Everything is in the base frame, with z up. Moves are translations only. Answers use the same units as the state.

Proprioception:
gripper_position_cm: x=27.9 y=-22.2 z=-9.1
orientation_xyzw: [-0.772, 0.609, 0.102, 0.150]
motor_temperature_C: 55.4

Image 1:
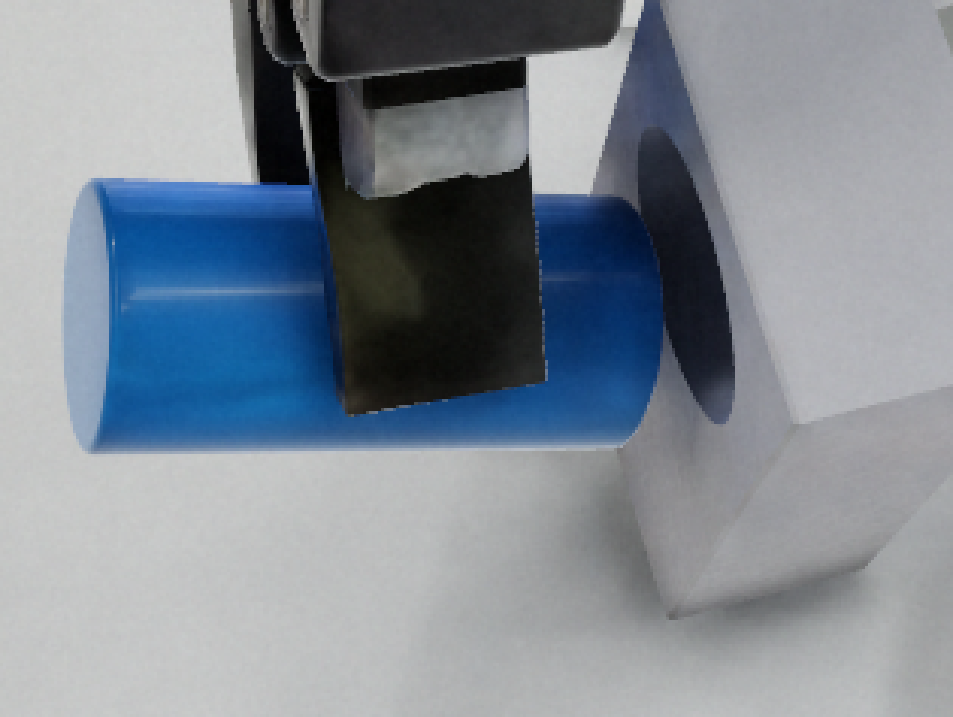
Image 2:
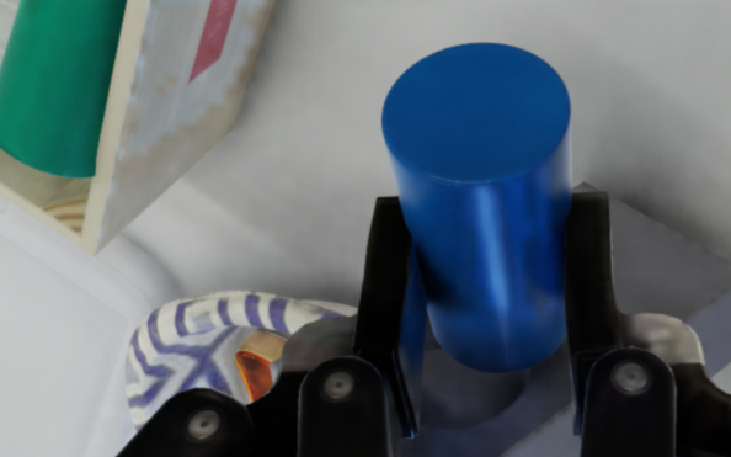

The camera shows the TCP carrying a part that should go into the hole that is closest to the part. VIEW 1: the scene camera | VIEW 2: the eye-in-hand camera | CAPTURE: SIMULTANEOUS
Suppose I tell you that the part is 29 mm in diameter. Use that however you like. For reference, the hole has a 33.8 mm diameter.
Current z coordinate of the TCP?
-9.1 cm
